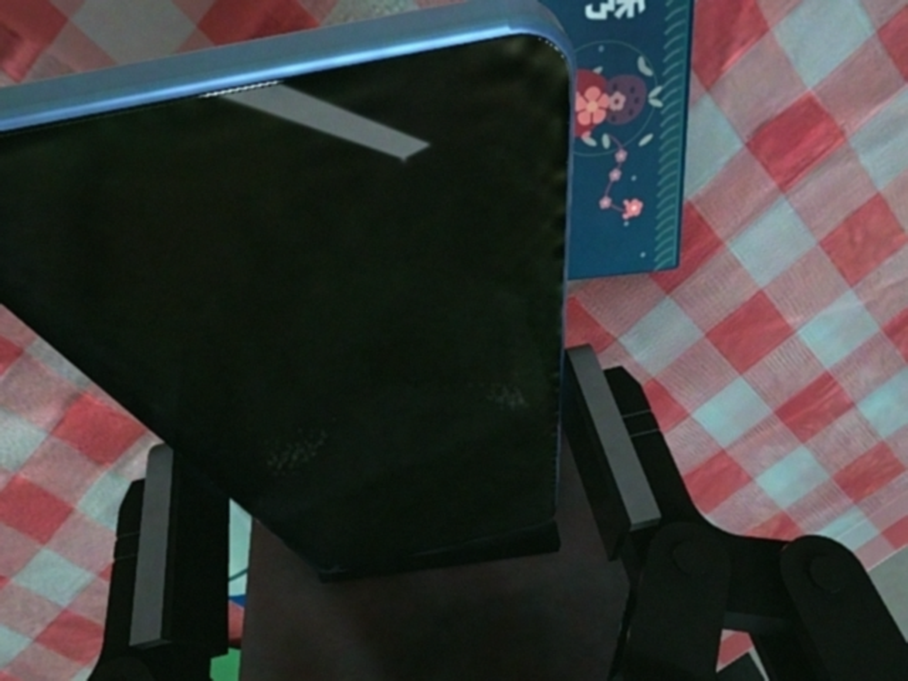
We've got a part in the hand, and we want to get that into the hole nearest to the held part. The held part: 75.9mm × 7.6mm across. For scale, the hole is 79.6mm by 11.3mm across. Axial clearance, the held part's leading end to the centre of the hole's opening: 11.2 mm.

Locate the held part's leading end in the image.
[438, 537]

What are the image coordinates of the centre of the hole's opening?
[438, 549]

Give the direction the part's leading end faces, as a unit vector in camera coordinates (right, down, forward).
[0.12, 0.56, 0.82]

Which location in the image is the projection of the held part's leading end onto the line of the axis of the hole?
[436, 538]

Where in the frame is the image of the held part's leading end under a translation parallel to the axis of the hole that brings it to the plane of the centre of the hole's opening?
[440, 548]

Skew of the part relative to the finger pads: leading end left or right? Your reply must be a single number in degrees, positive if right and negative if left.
0

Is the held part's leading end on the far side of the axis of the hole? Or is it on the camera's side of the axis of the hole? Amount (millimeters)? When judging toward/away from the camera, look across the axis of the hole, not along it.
0.3 mm to the far side

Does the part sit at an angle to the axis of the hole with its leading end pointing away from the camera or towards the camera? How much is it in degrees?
1° away

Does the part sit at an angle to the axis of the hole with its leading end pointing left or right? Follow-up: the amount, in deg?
4° right

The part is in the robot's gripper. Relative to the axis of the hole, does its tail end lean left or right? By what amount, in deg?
4° left

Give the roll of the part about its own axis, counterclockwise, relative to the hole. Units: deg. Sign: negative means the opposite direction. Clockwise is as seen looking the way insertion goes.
+5

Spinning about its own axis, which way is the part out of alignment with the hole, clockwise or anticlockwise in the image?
It's out anticlockwise.
